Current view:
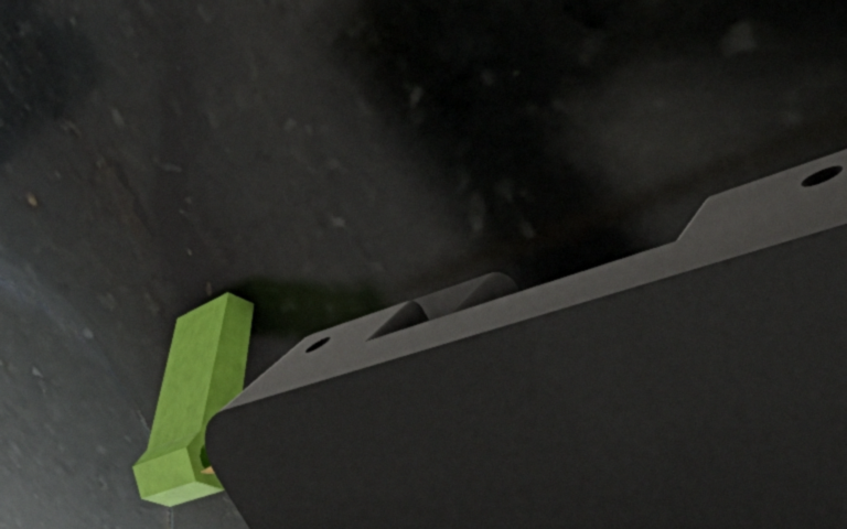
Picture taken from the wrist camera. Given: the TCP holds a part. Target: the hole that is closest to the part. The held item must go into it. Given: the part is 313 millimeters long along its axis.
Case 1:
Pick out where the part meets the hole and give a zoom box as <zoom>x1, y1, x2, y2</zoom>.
<zoom>130, 390, 250, 510</zoom>
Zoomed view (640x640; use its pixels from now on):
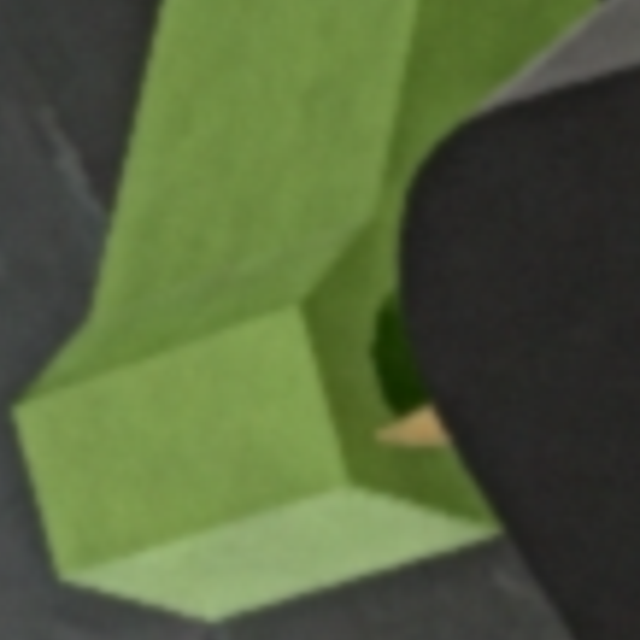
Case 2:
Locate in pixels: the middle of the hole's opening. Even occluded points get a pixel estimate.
[451, 355]
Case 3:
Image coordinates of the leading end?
[380, 436]
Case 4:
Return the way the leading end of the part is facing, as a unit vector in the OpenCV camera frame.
[-0.71, 0.27, 0.65]
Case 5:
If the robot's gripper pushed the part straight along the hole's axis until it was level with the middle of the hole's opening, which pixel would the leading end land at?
[368, 440]
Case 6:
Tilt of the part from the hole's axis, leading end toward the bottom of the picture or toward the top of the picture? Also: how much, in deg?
Unclear from this view: somewhere between 9° up and 20° down. A closer look or another angle would help.
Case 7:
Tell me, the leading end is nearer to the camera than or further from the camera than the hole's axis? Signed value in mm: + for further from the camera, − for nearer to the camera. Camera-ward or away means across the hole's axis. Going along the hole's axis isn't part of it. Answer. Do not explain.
-6.3
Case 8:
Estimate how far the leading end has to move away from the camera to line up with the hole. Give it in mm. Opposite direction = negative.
6.3
